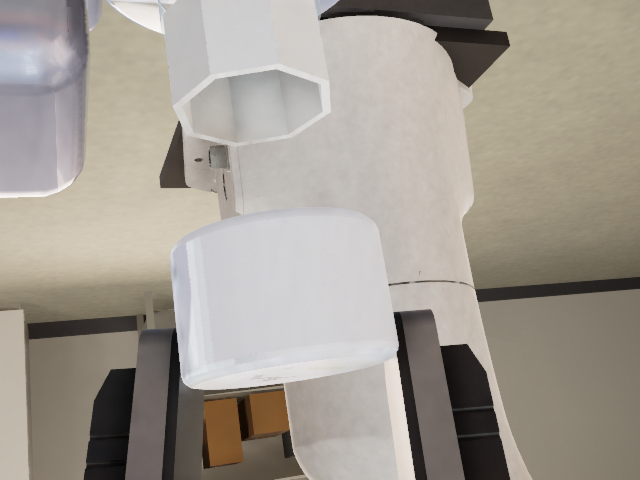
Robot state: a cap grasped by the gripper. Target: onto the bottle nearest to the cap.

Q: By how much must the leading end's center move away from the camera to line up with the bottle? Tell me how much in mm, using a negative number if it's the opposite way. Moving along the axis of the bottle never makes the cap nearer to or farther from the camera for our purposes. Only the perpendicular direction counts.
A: 0.2

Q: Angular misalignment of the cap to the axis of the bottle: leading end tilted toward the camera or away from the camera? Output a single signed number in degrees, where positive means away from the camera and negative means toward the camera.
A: -3

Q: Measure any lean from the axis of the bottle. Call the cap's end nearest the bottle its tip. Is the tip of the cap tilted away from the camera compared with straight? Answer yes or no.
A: no

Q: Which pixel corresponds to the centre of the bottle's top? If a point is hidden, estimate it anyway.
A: (256, 109)

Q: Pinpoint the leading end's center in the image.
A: (274, 238)

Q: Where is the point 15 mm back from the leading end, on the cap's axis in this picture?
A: (287, 331)

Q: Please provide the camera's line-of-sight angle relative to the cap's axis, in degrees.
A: 74

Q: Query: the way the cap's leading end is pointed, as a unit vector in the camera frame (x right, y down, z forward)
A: [-0.15, -0.95, 0.26]

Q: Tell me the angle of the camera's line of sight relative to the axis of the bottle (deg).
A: 62

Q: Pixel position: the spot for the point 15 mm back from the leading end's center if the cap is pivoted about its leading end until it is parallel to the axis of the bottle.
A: (287, 330)

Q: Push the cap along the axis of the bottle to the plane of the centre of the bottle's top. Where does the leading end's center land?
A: (255, 109)
